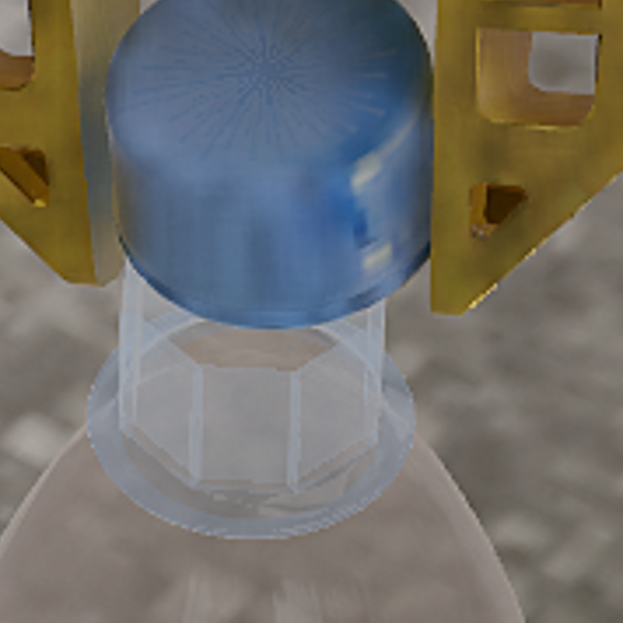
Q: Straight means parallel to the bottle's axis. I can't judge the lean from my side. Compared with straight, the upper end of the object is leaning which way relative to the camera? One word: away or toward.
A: toward
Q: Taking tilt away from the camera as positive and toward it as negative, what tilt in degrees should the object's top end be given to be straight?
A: +3°
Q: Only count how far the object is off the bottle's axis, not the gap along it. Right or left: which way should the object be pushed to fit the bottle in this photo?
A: It should be pushed to the left.
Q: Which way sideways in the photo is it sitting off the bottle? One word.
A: right
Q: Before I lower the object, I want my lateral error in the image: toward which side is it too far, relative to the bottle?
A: The right.
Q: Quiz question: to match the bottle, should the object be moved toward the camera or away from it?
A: Toward it
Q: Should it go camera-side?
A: Yes.
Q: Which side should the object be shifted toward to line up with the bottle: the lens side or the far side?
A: the lens side
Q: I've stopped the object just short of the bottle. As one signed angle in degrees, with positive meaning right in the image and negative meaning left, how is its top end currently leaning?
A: -6°
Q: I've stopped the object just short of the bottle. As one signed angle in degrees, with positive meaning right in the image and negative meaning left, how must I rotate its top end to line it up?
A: 6°
